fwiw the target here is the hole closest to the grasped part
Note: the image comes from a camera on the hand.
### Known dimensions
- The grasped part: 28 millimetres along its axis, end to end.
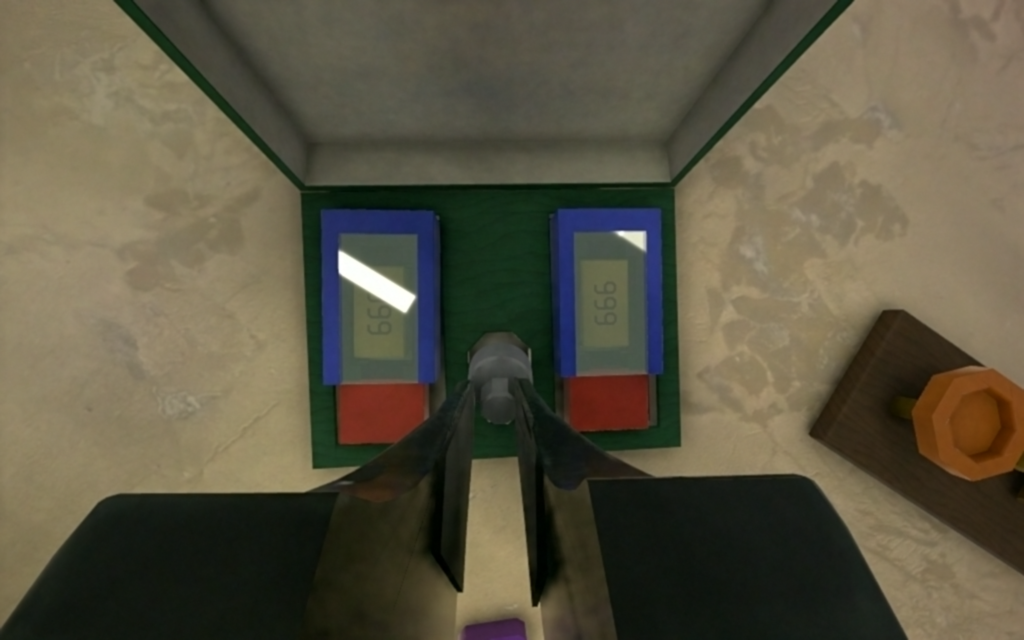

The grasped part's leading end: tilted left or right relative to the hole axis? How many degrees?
3° right

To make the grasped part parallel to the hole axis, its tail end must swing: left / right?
Right

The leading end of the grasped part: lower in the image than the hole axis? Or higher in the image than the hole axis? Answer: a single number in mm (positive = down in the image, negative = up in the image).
+0.2

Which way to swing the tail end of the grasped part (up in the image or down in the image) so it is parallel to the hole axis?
Up

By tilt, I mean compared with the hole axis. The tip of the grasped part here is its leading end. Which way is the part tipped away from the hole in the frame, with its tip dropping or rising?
rising
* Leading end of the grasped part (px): [500, 368]
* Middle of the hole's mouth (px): [499, 363]
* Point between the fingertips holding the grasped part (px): [498, 373]
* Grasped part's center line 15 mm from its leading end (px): [500, 389]
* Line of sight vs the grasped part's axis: 32°
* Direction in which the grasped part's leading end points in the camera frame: [-0.02, -0.42, 0.91]
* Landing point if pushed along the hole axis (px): [499, 364]
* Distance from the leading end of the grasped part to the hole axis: 0.3 mm
